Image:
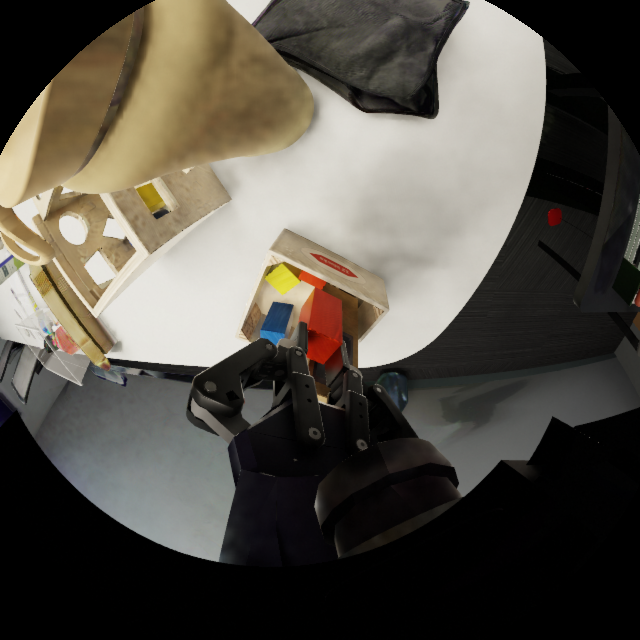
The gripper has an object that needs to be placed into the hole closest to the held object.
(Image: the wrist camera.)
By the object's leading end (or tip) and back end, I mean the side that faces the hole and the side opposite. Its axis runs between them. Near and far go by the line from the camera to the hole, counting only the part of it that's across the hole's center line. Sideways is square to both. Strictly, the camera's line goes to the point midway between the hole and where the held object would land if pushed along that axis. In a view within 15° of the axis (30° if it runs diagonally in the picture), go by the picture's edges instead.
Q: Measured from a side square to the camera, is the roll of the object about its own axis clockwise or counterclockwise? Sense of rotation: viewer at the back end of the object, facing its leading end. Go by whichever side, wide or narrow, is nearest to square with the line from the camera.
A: Counterclockwise

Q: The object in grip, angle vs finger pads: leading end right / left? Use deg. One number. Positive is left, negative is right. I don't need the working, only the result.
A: 0

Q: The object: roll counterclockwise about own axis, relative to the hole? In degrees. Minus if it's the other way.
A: +2

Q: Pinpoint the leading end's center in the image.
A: (311, 334)

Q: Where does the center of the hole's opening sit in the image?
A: (335, 355)

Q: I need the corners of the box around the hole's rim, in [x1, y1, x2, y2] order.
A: [315, 325, 351, 389]

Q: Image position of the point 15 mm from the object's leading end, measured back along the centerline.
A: (319, 323)

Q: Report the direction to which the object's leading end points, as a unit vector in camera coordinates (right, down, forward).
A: [-0.49, 0.66, 0.57]

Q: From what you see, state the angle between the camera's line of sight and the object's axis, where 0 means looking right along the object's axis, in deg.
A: 51

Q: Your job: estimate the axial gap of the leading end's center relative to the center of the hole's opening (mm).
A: 2.8

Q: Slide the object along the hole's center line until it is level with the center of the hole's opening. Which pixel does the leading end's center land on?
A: (309, 336)

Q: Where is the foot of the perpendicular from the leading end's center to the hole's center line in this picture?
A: (337, 353)
